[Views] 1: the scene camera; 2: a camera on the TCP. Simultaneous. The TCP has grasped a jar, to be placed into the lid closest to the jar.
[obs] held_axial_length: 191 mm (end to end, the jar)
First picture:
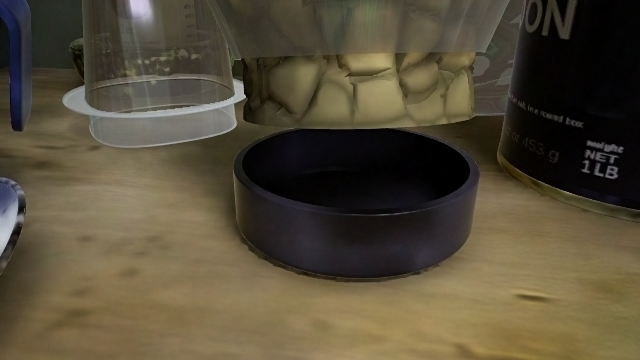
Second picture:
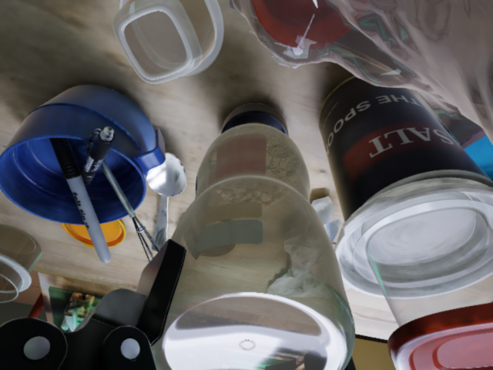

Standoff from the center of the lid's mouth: 13 mm
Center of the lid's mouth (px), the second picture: (254, 142)
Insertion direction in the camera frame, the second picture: [0.03, -0.64, 0.77]
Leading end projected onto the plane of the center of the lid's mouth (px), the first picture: (355, 162)
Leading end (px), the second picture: (254, 152)
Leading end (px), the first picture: (357, 115)
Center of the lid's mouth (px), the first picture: (354, 159)

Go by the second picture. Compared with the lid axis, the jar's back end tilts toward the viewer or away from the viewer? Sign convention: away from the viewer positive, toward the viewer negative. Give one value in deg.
-11

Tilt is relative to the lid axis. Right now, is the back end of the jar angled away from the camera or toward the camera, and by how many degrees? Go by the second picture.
Toward the camera, 11 degrees

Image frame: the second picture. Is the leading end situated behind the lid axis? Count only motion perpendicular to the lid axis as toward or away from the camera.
Yes

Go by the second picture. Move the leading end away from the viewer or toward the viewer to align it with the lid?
Toward
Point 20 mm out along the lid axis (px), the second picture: (254, 154)
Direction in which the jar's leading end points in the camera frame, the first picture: [0.02, 0.97, 0.23]

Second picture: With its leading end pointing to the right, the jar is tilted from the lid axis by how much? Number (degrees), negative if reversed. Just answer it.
0
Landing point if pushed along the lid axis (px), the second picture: (254, 144)
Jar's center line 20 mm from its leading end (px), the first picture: (357, 32)
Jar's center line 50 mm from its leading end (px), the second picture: (253, 177)

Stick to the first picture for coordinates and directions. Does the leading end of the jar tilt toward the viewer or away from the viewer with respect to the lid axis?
Toward

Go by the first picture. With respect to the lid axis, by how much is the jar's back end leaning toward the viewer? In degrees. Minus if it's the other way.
-10
